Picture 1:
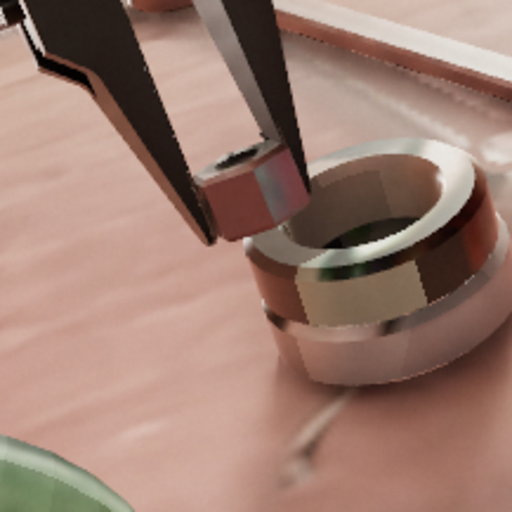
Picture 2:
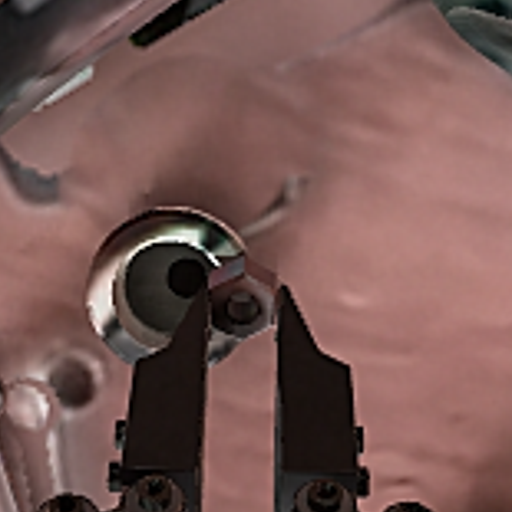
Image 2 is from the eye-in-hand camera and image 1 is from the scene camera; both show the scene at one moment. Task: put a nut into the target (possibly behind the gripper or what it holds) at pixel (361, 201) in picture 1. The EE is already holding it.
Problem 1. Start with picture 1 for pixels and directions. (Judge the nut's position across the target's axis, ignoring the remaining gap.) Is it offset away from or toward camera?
Toward
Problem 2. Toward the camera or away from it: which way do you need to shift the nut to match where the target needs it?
Away
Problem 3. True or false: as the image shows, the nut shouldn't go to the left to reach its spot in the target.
True
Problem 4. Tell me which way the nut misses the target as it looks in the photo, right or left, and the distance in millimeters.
Left, 14.7 millimeters
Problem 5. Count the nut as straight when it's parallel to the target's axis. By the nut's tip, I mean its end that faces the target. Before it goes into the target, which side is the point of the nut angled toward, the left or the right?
It's angled toward the right.
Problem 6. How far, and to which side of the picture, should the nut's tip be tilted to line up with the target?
5° to the left
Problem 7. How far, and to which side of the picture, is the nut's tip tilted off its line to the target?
5° to the right
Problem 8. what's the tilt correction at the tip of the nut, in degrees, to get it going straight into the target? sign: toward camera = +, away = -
-16°
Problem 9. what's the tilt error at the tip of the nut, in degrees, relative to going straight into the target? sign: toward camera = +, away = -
+16°
